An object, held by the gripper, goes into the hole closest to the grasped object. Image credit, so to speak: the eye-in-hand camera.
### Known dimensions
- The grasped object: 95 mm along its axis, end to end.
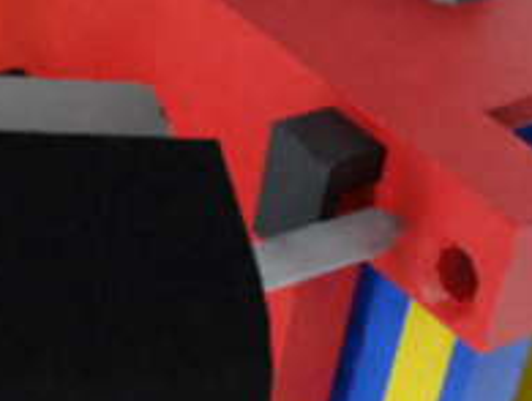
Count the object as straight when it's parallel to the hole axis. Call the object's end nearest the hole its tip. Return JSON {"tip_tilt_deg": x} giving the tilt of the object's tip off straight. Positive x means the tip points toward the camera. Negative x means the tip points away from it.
{"tip_tilt_deg": -4}

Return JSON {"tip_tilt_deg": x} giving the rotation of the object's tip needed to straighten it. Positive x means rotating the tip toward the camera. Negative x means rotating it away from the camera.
{"tip_tilt_deg": 4}

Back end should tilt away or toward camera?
away

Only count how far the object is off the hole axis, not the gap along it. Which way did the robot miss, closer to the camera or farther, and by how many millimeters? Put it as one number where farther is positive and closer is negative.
+4 mm

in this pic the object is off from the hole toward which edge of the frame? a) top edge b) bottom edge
a

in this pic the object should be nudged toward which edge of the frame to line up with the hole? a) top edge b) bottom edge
b

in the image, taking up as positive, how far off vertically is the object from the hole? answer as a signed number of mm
+9 mm
